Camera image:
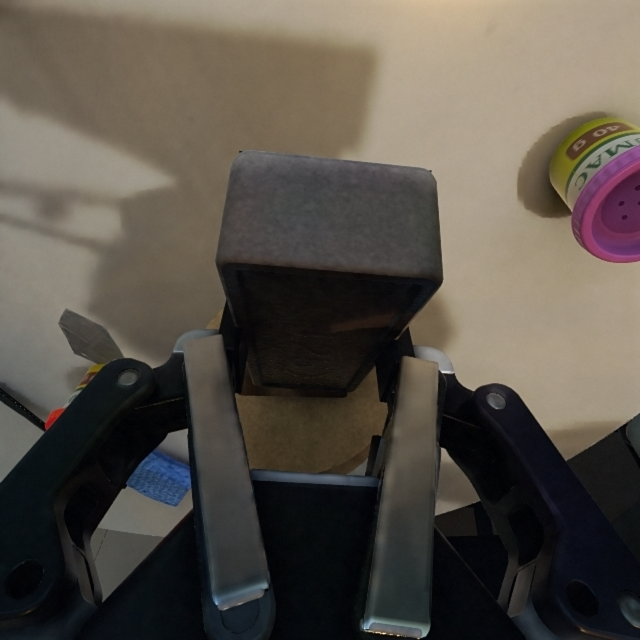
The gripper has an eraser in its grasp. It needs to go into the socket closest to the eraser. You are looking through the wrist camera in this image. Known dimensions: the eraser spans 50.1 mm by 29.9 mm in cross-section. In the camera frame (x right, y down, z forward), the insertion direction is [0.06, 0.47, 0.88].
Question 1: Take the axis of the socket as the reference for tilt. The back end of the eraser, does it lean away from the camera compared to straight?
No
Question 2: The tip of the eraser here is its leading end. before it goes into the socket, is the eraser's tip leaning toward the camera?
no
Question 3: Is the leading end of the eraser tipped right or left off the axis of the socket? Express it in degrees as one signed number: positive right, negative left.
-6
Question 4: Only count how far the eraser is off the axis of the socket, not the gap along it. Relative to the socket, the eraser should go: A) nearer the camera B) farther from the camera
B
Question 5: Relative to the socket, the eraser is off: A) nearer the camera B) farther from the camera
A
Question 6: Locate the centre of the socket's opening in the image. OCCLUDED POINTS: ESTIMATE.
(294, 363)
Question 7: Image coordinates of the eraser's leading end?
(305, 361)
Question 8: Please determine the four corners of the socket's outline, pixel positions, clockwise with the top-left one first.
(245, 332), (348, 333), (347, 398), (236, 395)
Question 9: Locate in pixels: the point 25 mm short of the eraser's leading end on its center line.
(308, 346)
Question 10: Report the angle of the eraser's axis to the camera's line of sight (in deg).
16
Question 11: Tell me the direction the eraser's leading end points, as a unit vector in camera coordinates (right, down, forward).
[-0.09, 0.36, 0.93]
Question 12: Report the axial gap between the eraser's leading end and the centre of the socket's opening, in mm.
5.4
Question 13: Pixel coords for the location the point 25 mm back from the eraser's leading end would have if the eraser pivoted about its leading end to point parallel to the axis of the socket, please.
(300, 340)
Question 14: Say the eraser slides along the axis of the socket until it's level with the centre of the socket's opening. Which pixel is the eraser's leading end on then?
(306, 365)
